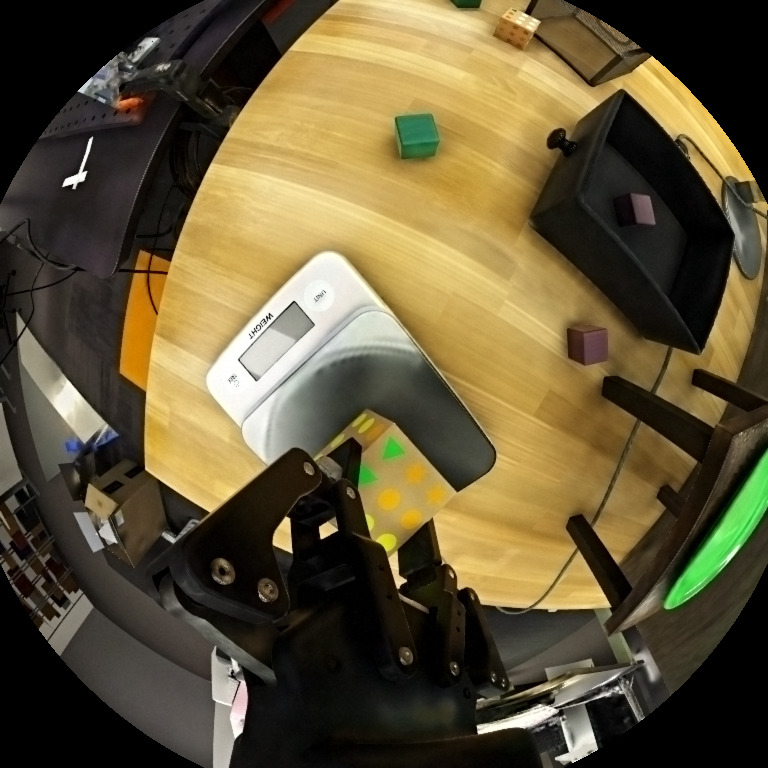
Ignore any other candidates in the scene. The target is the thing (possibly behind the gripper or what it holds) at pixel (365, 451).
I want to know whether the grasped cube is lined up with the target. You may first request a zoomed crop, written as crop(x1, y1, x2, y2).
crop(110, 220, 540, 650)
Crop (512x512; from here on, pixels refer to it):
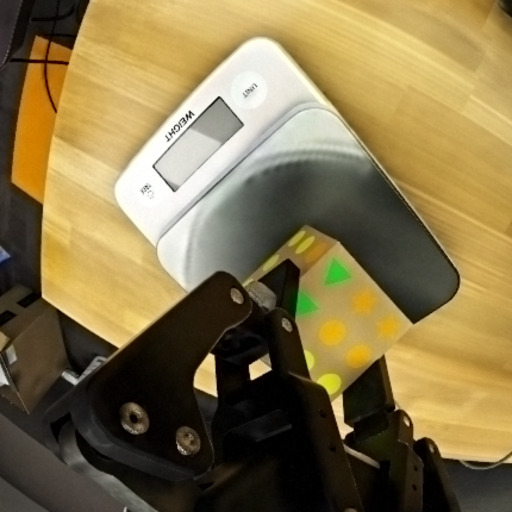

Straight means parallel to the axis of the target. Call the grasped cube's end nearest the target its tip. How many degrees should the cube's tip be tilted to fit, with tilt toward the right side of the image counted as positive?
16°

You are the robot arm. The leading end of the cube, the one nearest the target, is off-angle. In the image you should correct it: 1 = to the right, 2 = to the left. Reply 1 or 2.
1

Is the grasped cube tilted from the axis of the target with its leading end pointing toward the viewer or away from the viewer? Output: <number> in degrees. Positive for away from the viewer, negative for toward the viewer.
18

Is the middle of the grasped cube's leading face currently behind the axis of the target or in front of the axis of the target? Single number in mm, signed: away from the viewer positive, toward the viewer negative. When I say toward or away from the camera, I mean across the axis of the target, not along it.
1

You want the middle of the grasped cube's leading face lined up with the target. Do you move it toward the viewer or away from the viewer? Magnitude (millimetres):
Toward, 1 mm
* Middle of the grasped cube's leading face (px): [302, 292]
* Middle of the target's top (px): [304, 275]
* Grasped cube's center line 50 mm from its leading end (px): [328, 327]
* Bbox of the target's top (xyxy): [145, 92, 470, 389]
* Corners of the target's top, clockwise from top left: [145, 251], [319, 92], [470, 288], [296, 389]
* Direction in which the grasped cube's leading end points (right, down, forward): [-0.29, -0.04, 0.96]
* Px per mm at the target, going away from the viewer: 1.4
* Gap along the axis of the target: 17 mm
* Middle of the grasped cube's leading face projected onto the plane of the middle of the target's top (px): [304, 277]
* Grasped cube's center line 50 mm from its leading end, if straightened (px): [291, 353]
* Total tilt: 24 degrees
